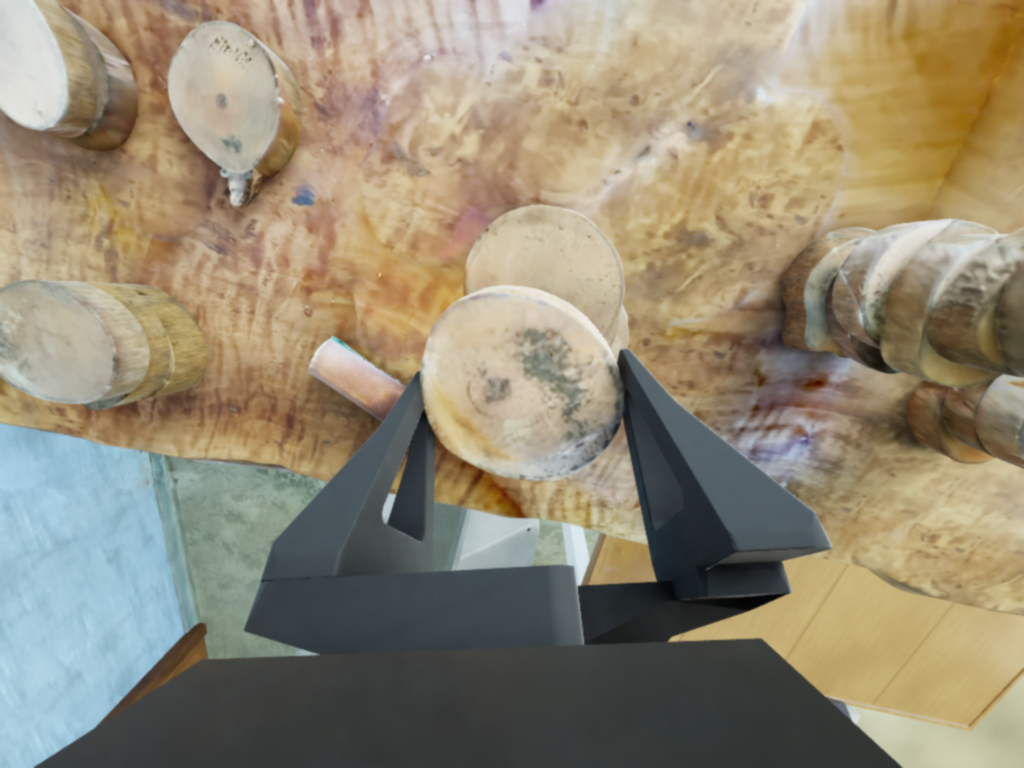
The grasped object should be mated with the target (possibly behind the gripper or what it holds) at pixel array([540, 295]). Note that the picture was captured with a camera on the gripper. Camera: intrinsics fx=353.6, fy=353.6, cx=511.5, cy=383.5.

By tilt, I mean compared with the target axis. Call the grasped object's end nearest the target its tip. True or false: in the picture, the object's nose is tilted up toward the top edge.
True

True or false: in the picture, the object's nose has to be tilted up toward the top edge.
False

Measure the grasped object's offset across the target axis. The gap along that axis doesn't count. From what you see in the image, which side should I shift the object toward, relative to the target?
The right

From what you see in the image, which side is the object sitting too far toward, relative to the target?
The left

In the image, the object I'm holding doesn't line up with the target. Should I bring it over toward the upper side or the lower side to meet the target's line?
upper

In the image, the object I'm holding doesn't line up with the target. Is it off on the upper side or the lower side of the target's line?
lower

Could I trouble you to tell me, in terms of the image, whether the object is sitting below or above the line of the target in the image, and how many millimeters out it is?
Below, 31.5 mm
